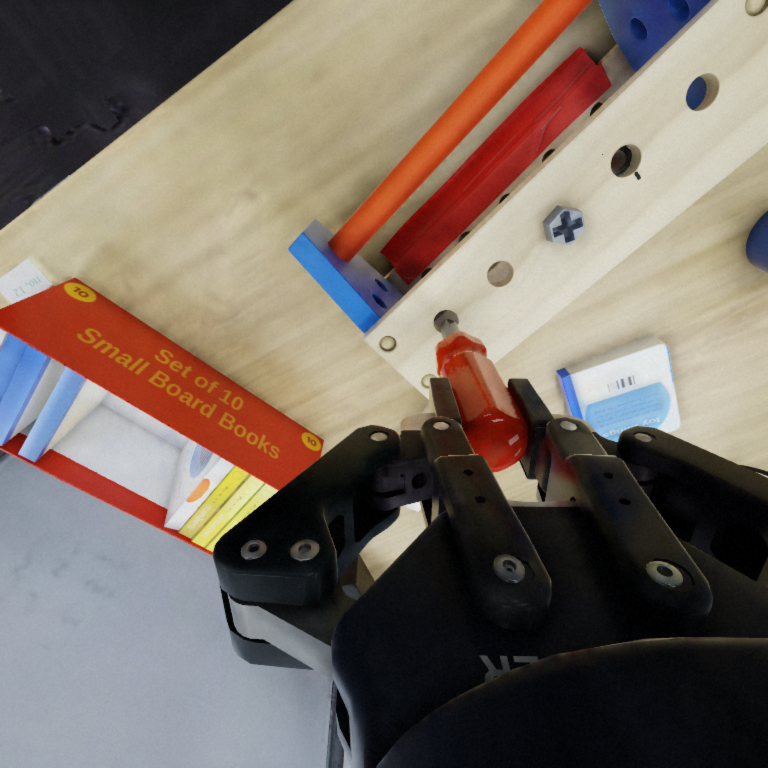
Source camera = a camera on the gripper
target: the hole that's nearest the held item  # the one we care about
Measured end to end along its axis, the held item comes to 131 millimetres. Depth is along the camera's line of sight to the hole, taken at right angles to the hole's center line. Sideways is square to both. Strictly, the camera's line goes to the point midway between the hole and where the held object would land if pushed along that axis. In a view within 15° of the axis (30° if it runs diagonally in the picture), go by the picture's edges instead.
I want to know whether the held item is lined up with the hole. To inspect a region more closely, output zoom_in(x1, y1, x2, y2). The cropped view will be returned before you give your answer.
zoom_in(380, 280, 480, 380)
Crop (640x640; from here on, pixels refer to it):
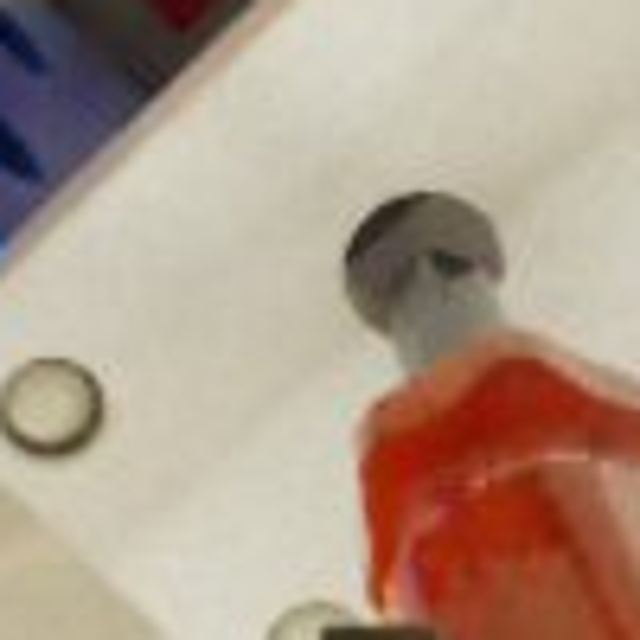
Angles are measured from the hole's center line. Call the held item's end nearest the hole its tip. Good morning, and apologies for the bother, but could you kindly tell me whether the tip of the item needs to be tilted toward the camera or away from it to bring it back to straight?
Toward
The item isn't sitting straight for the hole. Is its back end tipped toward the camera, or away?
Toward
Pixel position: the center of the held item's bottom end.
(426, 269)
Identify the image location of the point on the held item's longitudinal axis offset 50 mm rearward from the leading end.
(501, 470)
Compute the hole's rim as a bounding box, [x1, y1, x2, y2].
[344, 192, 502, 341]
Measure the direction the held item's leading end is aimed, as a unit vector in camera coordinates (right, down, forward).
[0.01, -0.44, 0.90]
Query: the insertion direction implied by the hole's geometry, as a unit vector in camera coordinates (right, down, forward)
[0.00, -0.48, 0.88]
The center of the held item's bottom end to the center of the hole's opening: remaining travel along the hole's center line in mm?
1.1 mm
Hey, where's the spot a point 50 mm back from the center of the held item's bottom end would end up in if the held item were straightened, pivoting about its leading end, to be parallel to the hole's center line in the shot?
(504, 501)
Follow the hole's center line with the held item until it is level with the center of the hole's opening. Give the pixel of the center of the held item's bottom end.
(424, 265)
